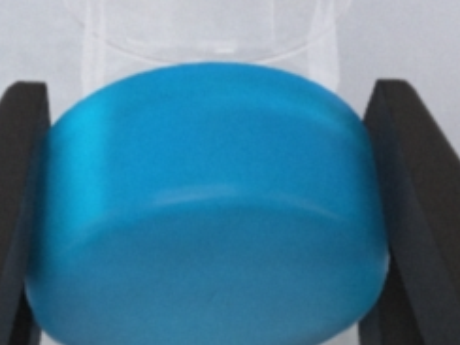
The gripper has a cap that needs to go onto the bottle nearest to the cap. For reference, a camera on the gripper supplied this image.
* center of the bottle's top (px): [211, 102]
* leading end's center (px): [207, 169]
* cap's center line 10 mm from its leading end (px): [211, 258]
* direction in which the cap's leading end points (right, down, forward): [-0.14, -0.71, 0.69]
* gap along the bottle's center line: 7.5 mm
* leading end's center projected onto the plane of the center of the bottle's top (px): [207, 102]

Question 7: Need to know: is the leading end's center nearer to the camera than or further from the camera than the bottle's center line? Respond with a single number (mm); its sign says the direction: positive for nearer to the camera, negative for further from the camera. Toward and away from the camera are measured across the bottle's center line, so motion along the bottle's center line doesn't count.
0.1

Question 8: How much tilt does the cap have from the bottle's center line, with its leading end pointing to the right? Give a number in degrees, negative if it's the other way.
-2

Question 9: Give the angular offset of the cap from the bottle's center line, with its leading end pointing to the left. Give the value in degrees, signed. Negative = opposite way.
2

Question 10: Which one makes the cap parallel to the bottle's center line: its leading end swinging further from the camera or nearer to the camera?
nearer

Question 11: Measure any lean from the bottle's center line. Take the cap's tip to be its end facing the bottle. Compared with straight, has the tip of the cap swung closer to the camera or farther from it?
farther
